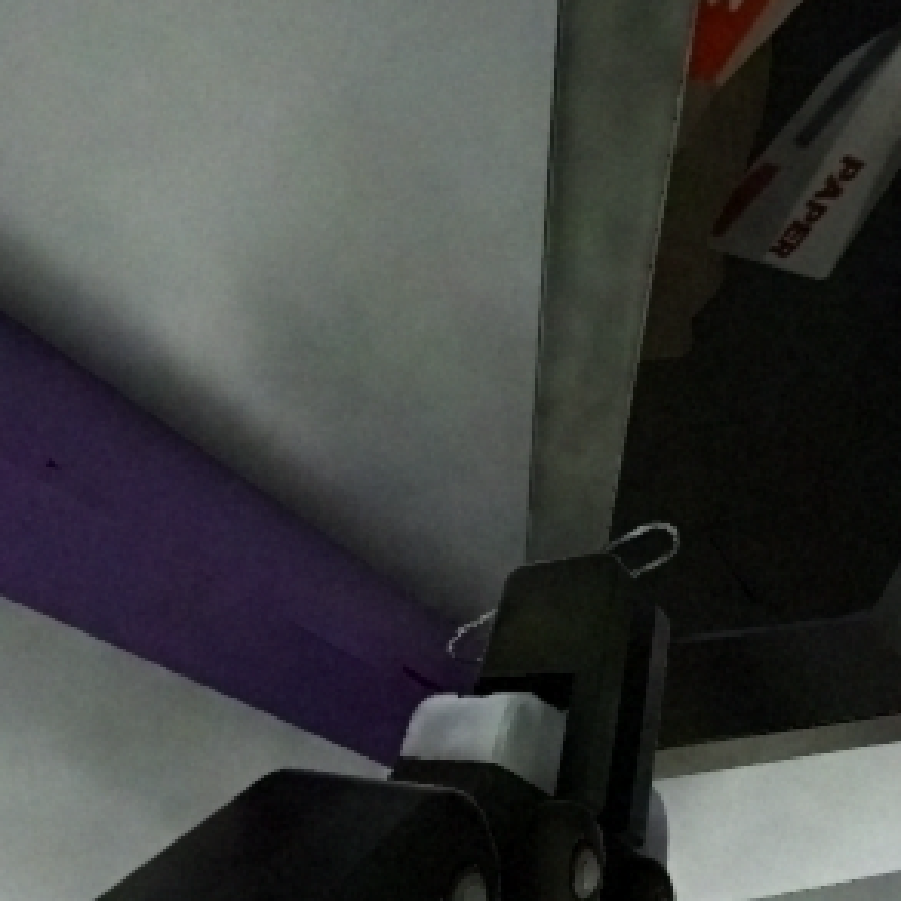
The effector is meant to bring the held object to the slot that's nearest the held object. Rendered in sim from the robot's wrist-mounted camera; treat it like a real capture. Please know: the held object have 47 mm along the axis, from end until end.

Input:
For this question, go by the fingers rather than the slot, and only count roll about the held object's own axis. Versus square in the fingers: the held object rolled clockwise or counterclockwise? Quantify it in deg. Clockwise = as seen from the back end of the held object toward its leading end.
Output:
5 degrees clockwise
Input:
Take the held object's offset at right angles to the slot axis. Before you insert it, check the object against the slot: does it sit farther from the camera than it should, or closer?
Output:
Farther
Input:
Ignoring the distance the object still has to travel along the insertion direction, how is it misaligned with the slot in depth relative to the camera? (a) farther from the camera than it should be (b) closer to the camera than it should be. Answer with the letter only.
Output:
a
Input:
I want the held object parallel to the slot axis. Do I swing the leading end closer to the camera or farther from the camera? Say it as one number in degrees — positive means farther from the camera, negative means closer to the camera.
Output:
1
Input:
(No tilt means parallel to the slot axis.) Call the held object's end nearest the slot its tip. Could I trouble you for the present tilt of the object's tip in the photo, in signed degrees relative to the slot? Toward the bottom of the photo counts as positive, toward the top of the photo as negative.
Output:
-6°
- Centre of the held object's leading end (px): (452, 658)
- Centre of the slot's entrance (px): (423, 680)
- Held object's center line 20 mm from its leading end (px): (542, 609)
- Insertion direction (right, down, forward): [-0.76, 0.58, 0.29]
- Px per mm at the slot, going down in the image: 5.4
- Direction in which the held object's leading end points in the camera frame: [-0.83, 0.49, 0.28]
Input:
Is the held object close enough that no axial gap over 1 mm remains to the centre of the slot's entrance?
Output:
No
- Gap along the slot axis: 6.4 mm
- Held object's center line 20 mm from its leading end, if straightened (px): (535, 599)
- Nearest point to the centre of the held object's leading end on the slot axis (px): (448, 663)
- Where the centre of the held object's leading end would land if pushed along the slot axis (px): (427, 675)
